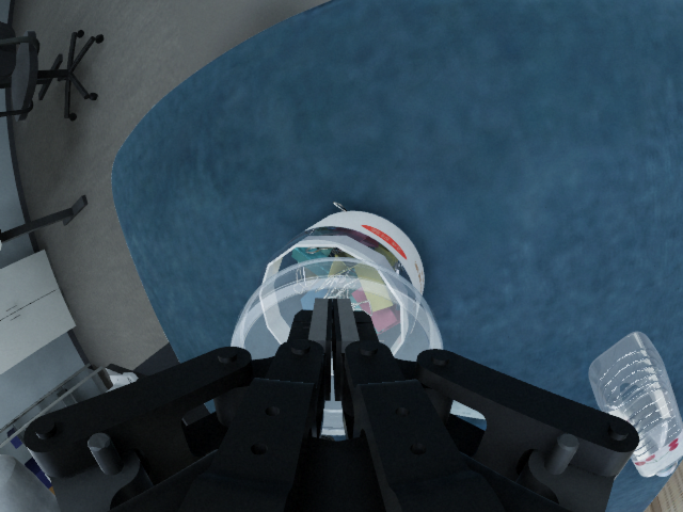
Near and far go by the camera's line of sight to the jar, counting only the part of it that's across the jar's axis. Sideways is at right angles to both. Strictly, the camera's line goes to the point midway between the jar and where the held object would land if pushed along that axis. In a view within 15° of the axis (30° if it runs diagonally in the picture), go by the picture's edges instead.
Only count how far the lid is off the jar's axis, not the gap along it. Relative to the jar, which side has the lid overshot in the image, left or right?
Right
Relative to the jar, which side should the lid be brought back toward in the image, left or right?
Left
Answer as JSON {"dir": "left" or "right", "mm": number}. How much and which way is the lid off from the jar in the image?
{"dir": "right", "mm": 14.2}
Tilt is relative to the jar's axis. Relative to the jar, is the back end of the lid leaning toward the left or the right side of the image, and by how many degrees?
Toward the right side, 18 degrees
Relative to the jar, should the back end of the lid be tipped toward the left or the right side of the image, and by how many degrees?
Toward the left side, 18 degrees
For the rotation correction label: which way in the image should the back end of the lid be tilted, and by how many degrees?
Left, 18°
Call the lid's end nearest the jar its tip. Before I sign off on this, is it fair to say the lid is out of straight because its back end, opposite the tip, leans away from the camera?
No
